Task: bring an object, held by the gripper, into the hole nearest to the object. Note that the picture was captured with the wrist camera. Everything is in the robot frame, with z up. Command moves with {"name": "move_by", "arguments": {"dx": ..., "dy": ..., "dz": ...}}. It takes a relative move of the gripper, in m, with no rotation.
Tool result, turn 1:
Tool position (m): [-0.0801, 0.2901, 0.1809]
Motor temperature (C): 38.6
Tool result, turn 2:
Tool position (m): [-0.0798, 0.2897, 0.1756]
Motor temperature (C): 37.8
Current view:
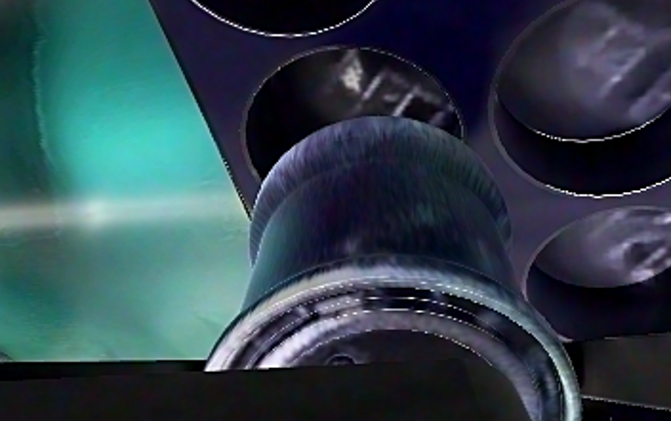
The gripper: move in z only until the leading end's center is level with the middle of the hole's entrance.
{"name": "move_by", "arguments": {"dx": 0.0000, "dy": 0.0000, "dz": -0.0419}}

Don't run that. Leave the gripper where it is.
{"name": "move_by", "arguments": {"dx": 0.0000, "dy": 0.0000, "dz": 0.0000}}
